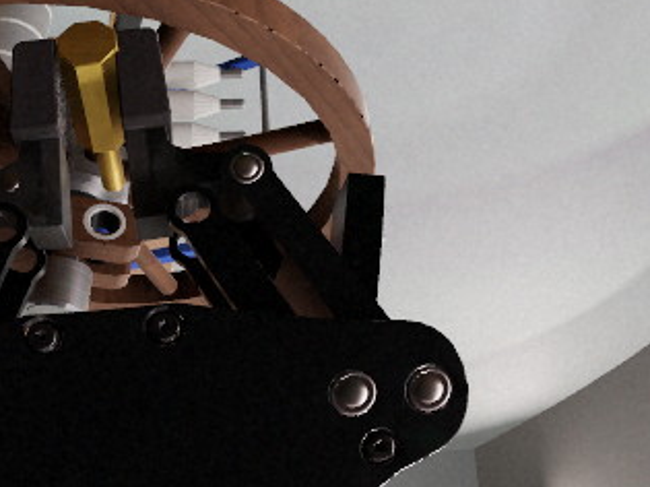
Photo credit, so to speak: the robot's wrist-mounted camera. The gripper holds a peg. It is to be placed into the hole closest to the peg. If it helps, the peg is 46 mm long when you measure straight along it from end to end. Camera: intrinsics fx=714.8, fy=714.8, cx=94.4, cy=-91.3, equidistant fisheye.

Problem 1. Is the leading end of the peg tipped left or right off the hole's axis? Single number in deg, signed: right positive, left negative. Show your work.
Leading end at [113, 183]
30 mm back along its center line: [97, 100]
If it were straight, that would be at [131, 94]
The difference has a component of 31.9 px left
At about 5.51 px/mm, that's 31.9 / 5.51 = 5.8 mm
Its tail end leans asin(5.8 / 30) = 11° that way, so its leading end points right
So: 11

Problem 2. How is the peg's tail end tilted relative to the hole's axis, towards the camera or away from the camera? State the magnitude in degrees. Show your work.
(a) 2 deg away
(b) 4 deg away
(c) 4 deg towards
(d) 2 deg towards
Leading end at [113, 183]
30 mm back along its center line: [97, 100]
If it were straight, that would be at [131, 94]
The difference has a component of 9.6 px towards the camera
At about 4.14 px/mm, that's 9.6 / 4.14 = 2.3 mm
Its tail end leans asin(2.3 / 30) = 4° that way, so its leading end points away from the camera
So: c

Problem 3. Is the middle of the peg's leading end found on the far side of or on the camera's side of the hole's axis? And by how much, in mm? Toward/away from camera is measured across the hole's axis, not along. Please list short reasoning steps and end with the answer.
Leading end at [113, 183], hole at [104, 221]
Gap along the axis ≈ 3.8 mm
Pushed straight in, it lands at [111, 193]
Its miss has a component of 29.5 px away from the camera
Scale that way ≈ 3.88 px/mm
Offset = 29.5 / 3.88 = 7.6 mm
So: 7.6 mm to the far side
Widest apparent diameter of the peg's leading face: 24 px
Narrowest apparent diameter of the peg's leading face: 20 px
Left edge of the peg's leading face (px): [102, 182]
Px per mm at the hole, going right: 4.8
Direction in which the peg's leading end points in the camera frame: [0.12, 0.79, 0.60]
